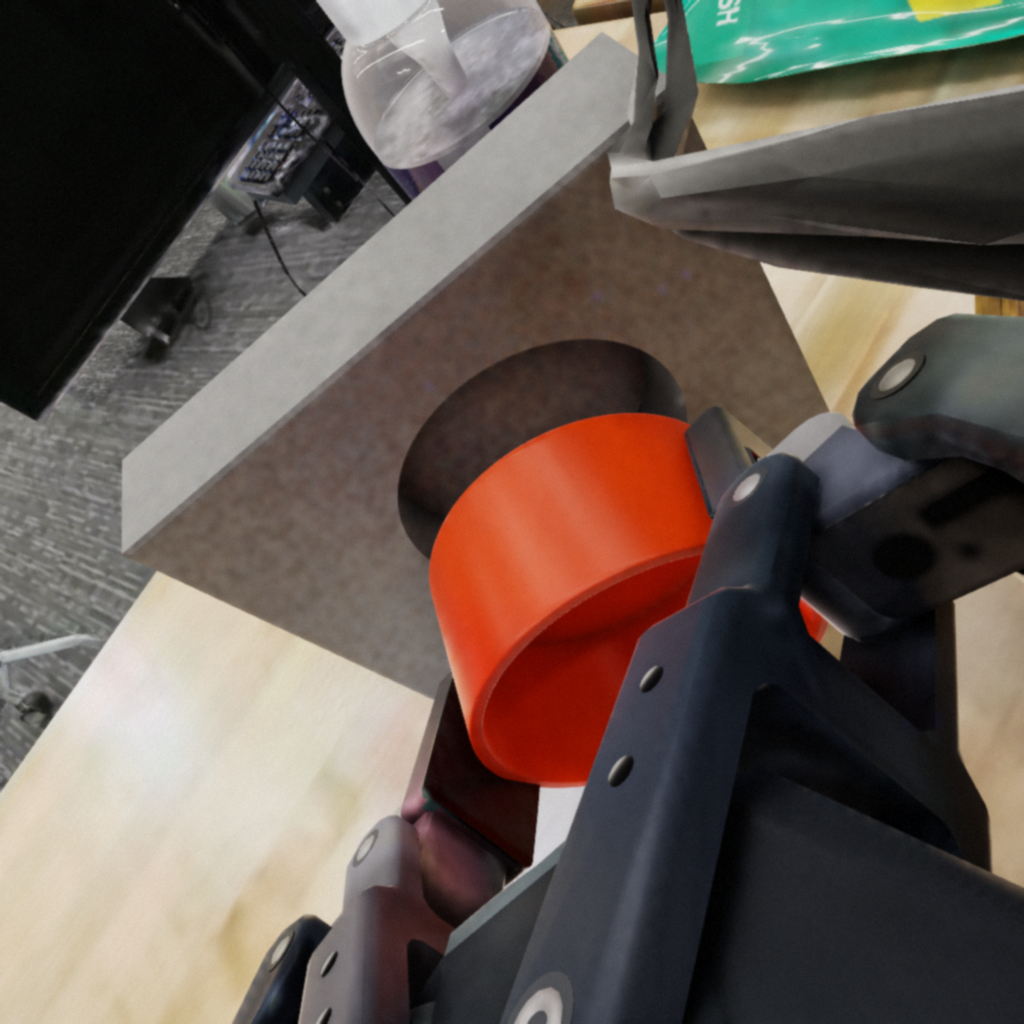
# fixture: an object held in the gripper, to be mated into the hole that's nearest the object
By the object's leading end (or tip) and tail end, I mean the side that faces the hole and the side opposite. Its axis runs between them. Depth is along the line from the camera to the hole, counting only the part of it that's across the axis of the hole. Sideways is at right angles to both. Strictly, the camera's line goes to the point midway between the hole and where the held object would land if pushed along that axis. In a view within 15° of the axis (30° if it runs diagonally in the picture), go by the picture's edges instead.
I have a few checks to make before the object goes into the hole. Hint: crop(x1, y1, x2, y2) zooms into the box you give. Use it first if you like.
crop(250, 220, 850, 820)
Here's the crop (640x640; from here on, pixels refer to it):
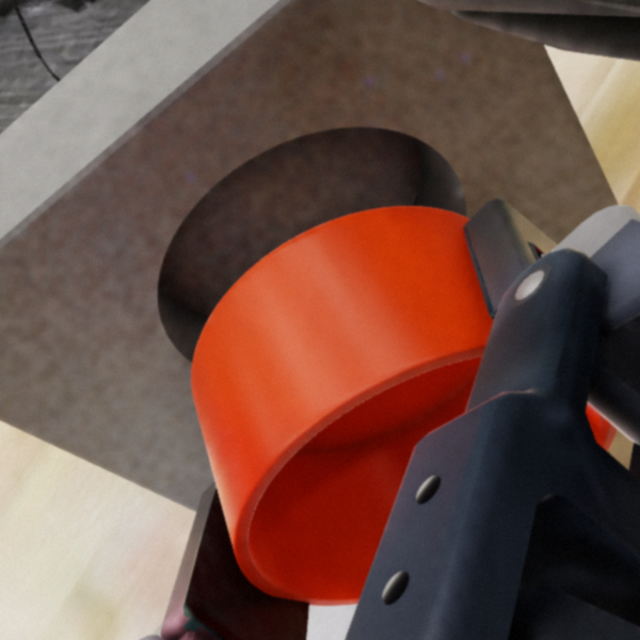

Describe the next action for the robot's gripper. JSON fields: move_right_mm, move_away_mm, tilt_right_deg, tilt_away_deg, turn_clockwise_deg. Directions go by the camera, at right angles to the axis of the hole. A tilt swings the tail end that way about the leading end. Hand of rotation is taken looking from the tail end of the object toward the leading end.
{"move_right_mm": 0.4, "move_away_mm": -0.9, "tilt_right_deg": 1, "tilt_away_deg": 1, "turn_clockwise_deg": 0}

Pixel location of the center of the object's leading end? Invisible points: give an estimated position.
(353, 338)

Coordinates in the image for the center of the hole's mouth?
(318, 270)

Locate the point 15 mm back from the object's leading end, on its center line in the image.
(386, 401)

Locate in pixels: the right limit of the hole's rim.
(462, 189)

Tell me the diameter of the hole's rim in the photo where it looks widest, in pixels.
331

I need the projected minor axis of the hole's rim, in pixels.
226

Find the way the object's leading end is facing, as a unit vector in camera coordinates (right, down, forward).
[-0.30, -0.67, 0.68]

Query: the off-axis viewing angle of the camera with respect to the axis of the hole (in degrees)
47

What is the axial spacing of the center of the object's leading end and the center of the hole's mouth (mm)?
17.8

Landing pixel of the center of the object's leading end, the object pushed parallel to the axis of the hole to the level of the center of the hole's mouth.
(317, 274)

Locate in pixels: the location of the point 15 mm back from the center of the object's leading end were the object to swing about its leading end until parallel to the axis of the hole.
(388, 401)
